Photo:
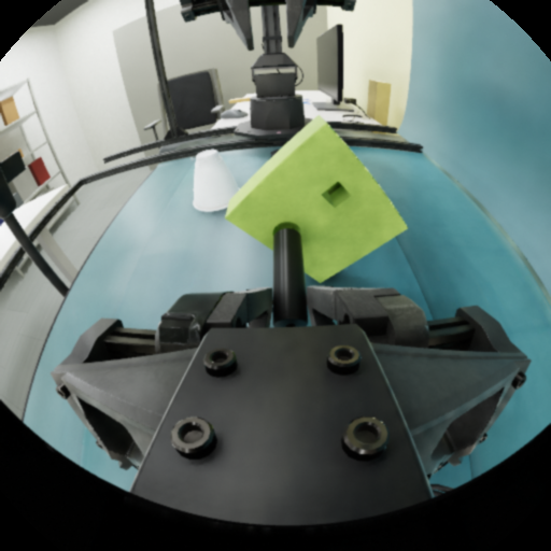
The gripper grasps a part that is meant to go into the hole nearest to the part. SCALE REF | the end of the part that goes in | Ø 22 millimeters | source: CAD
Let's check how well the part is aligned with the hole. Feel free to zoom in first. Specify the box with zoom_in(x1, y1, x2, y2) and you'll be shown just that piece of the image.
zoom_in(220, 190, 380, 350)
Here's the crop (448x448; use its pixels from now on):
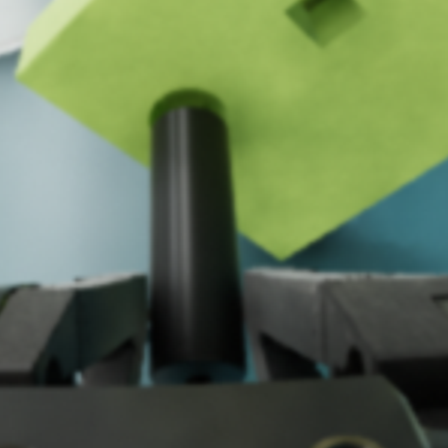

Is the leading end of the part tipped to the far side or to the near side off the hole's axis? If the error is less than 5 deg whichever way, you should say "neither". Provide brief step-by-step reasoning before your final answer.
Leading end at [189, 132]
50 mm back along its center line: [195, 291]
If it were straight, that would be at [197, 275]
The difference has a component of 17.5 px to the far side
At about 2.6 px/mm, that's 17.5 / 2.6 = 6.7 mm
Its tail end leans asin(6.7 / 50) = 8° that way, so its leading end points to the near side
Answer: Near side

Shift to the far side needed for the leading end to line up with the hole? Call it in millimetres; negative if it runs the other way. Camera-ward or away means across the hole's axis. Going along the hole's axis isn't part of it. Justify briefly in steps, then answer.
Leading end at [189, 132], hole at [188, 120]
Gap along the axis ≈ 8.0 mm
Pushed straight in, it lands at [188, 114]
Its miss has a component of 6.1 px to the near side
Scale that way ≈ 2.7 px/mm
Offset = 6.1 / 2.7 = 2.3 mm
Answer: 2.3
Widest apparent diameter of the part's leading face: 79 px
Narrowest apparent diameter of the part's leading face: 53 px
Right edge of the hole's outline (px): [228, 118]
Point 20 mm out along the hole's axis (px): [191, 167]
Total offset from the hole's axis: 2.3 mm
